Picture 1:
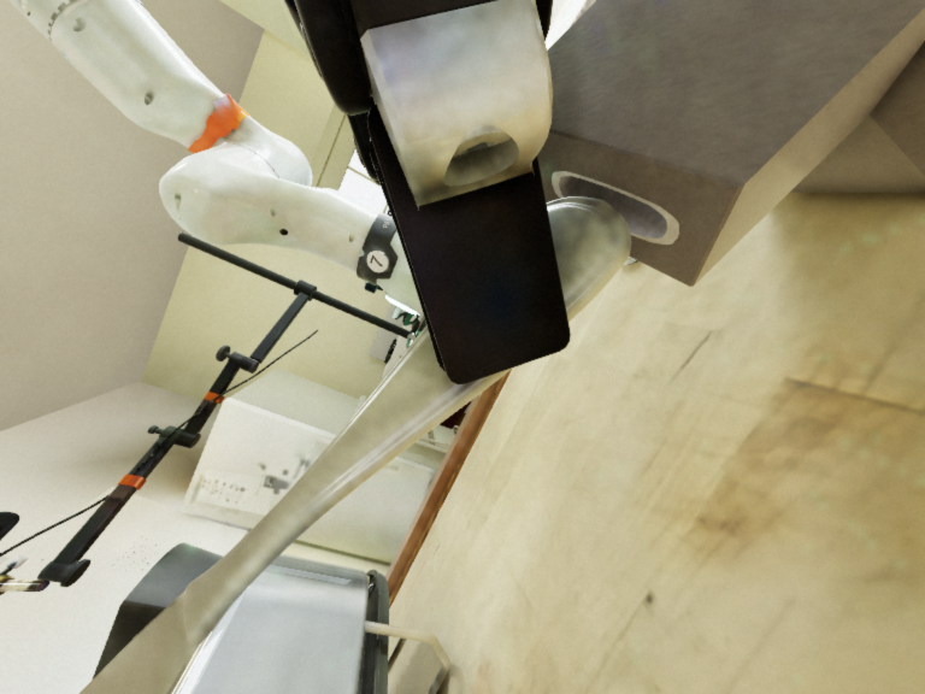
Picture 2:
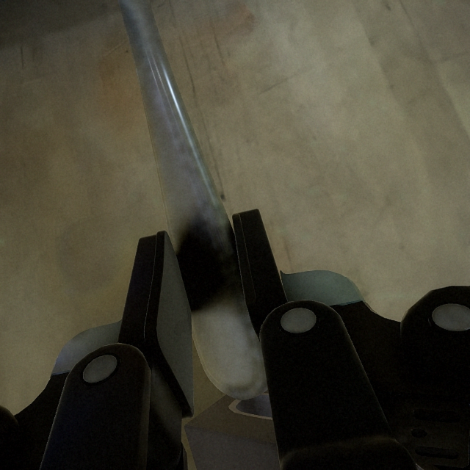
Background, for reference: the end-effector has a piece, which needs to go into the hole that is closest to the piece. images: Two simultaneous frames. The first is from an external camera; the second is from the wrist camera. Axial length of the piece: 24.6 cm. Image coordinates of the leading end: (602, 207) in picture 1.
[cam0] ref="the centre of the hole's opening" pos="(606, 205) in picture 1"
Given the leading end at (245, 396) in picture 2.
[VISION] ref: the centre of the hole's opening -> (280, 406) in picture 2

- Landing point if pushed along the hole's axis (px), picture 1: (623, 186)
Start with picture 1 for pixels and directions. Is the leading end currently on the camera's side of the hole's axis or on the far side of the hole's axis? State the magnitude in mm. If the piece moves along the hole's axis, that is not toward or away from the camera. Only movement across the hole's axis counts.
Camera's side, 7.6 mm
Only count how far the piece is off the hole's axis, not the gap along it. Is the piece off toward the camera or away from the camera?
toward the camera
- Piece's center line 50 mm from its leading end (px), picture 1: (424, 387)
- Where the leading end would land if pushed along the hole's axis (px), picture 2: (252, 419)
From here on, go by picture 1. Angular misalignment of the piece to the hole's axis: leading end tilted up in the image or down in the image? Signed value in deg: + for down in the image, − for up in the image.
-0.5
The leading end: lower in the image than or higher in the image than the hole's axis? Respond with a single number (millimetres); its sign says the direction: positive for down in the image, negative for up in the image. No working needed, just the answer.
-0.4
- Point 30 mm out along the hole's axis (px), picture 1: (510, 301)
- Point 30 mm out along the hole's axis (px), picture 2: (246, 290)
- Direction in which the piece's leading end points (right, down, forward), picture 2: [0.28, 0.96, 0.03]
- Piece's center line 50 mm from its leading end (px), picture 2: (187, 196)
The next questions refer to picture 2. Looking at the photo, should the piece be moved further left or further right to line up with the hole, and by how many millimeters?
Further right, 7.4 mm
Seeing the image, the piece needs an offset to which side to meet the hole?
The right
